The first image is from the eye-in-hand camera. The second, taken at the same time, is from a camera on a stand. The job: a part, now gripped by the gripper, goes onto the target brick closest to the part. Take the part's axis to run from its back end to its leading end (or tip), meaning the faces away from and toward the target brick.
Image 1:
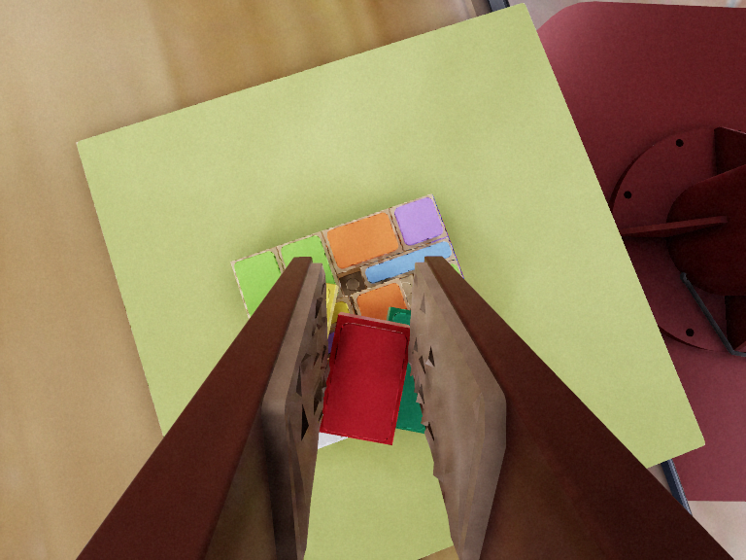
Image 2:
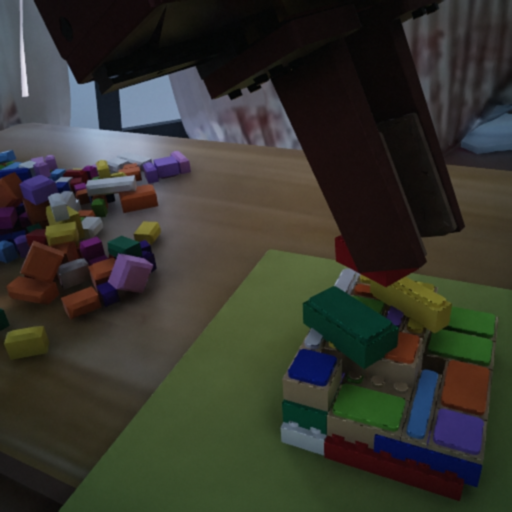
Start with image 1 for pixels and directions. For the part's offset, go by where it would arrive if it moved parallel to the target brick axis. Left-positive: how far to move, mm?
-12.0 mm

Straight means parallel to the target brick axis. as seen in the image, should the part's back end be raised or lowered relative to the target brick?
it should be raised.

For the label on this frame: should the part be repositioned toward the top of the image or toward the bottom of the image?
Bottom
